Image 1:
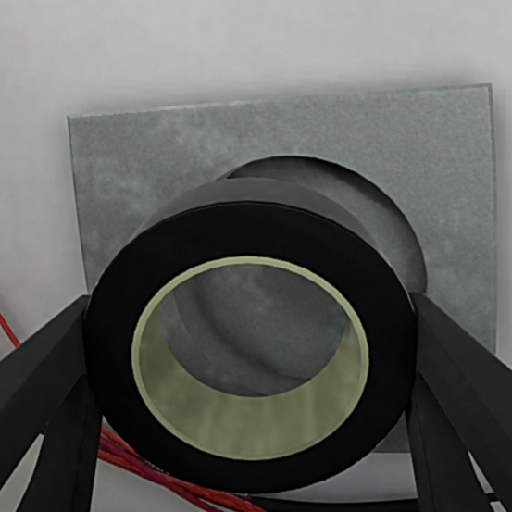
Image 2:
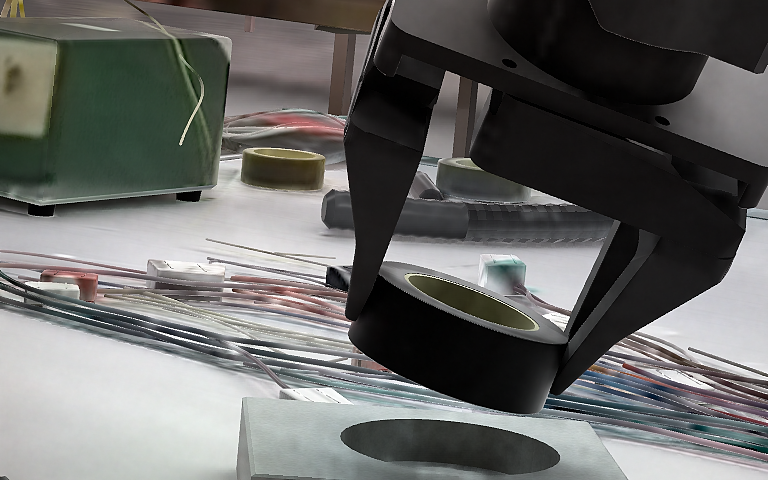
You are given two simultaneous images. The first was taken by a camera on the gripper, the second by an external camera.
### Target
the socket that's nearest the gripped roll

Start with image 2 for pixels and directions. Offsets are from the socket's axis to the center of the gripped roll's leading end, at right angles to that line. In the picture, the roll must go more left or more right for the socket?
More right
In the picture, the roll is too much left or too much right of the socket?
Too much left
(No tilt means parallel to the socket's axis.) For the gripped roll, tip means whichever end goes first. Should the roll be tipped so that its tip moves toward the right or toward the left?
Its tip should move toward the right.
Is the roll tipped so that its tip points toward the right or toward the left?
Its tip points toward the left.
